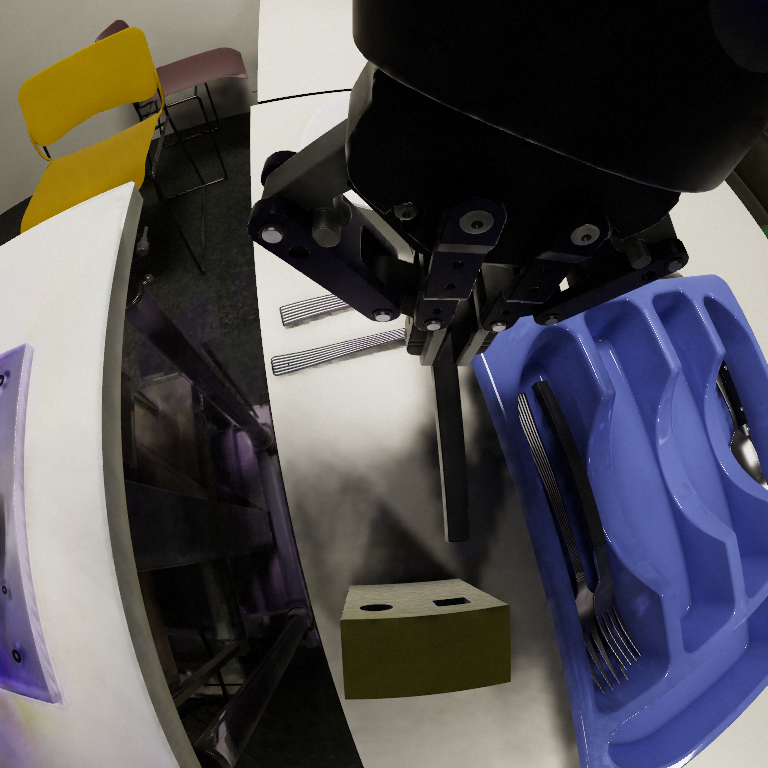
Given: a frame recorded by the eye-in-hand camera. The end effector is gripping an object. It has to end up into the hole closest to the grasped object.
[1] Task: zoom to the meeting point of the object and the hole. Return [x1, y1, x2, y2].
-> [390, 470, 580, 660]
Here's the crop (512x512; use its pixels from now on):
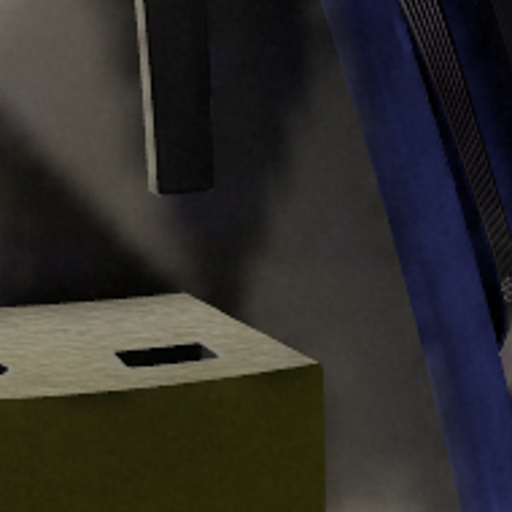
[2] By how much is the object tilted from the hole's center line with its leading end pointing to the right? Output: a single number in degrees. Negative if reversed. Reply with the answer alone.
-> 0
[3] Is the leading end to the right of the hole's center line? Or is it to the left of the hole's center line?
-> Right
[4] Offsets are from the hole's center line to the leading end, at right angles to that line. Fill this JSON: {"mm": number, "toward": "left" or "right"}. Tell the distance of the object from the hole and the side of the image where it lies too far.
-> {"mm": 3.5, "toward": "right"}
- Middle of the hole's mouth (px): [165, 355]
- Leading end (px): [181, 192]
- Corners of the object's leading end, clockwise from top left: [148, 192], [202, 187], [215, 190], [158, 196]
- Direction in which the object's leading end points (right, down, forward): [0.04, 0.94, -0.34]
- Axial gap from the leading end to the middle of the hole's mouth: 2.59 cm
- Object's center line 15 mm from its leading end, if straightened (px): [174, 94]
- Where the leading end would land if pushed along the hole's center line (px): [189, 357]
